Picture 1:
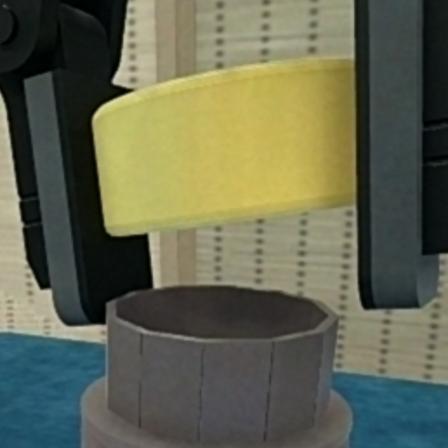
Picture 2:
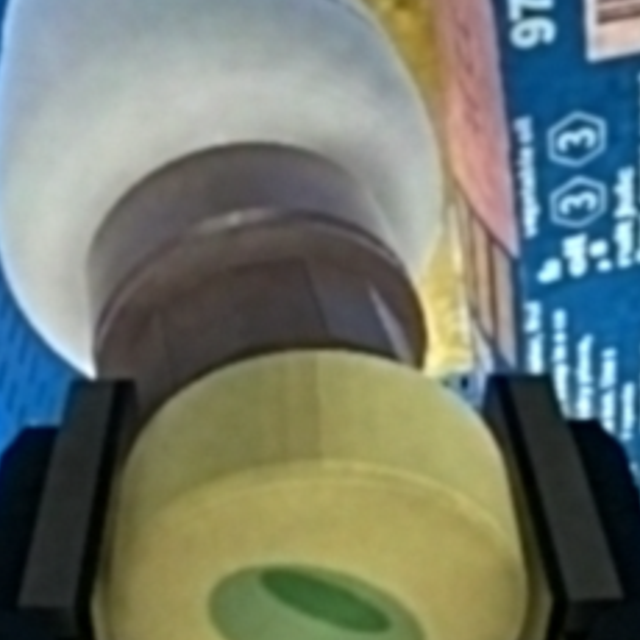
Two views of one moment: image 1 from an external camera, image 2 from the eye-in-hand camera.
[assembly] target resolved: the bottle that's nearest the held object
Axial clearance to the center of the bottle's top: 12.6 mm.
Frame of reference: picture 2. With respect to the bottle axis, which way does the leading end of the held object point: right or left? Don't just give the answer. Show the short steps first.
Leading end at [313, 496]
10 mm back along its center line: [316, 566]
If it were straight, that would be at [334, 569]
The difference has a component of 16.3 px left
At about 10.07 px/mm, that's 16.3 / 10.07 = 1.6 mm
Its back end leans asin(1.6 / 10) = 9° that way, so its leading end points right
Answer: Right
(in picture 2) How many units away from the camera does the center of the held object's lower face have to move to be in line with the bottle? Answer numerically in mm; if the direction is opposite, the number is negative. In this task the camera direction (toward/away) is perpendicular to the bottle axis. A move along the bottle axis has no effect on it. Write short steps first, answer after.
Picture 2: leading end at [313, 496], bottle at [288, 452]
Picture 1: leading end at [239, 219], bottle at [218, 309]
Let g be the gap along the axis, d the offset away from picture 2's camera, and s the offset to the right in picture 2
s ≈ 1.4 mm
In picture 2 it looks 5.2 mm out along the axis: 0.72 g + 0.69 d = 5.2
In picture 1 it looks 13.5 mm out along the axis: 0.97 g - 0.24 d - 0.04 s = 13.5
Solving: g = 12.6 mm, d = -5.6 mm
Answer: 5.6
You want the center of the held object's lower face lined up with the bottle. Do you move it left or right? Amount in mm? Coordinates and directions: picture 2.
Left, 1.4 mm
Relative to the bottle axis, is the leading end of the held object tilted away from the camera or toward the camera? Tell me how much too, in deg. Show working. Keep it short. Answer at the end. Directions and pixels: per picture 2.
If it were straight, the held object would be seen about 49° from end-on
It's seen about 44° from end-on
Its back end leans 49 - 44 = 5° toward the camera, so its leading end points away from the camera
Answer: Away, 5 deg
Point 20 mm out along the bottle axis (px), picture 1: [226, 170]
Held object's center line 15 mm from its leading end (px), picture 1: [230, 114]
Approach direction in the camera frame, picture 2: [-0.16, -0.70, 0.70]
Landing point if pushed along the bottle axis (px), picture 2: [290, 415]
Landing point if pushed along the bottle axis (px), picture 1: [233, 301]
